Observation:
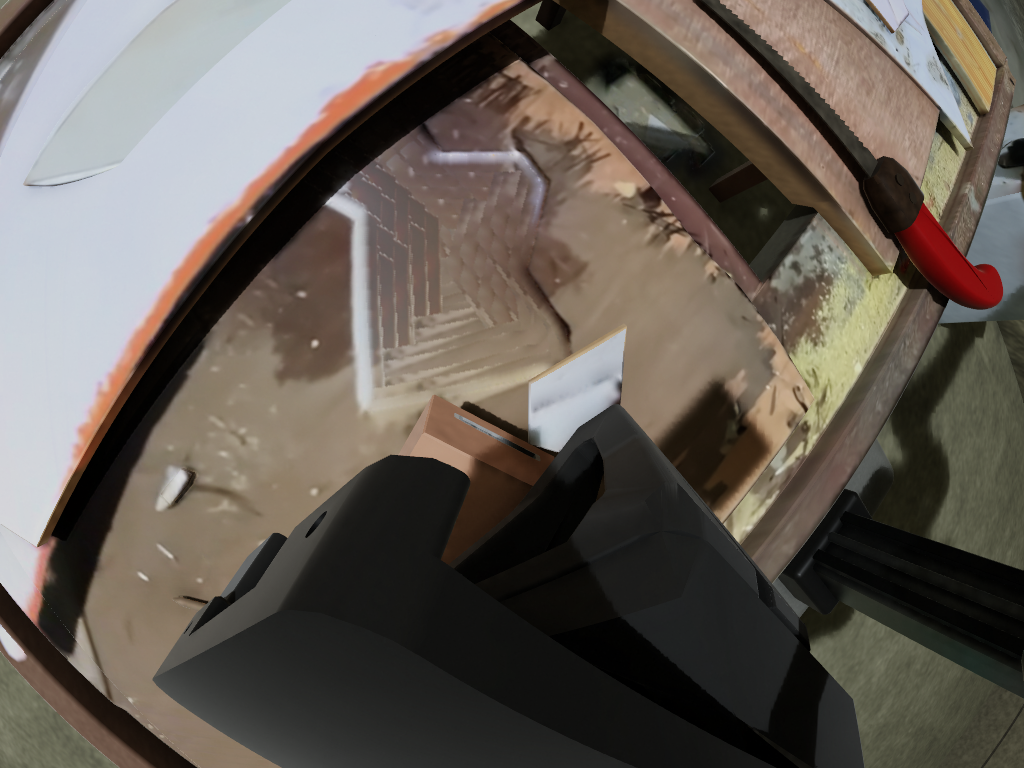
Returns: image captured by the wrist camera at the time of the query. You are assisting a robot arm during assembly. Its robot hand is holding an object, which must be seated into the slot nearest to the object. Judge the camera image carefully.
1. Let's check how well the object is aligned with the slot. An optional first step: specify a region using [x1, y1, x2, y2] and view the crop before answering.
[400, 290, 720, 610]
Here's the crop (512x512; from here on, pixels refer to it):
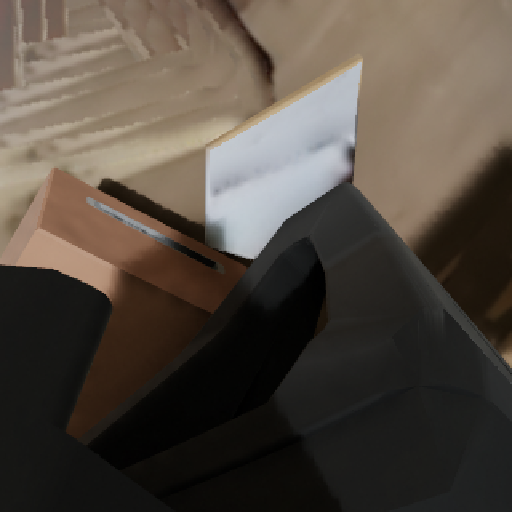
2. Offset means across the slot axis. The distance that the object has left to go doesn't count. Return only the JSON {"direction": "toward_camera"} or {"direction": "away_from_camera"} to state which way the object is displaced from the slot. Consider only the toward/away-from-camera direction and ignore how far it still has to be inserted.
{"direction": "toward_camera"}
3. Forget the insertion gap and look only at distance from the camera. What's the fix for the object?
Move it away from the camera.
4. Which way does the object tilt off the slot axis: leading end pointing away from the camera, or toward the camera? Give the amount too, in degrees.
1° toward
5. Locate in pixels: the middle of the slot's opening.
[157, 236]
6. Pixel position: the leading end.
[220, 253]
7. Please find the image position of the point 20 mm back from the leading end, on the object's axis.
[285, 160]
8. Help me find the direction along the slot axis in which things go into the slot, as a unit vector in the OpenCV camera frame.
[-0.52, 0.80, 0.31]
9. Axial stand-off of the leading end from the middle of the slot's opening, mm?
6.2 mm
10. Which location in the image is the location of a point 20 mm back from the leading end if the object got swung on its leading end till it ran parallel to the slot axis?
[285, 161]
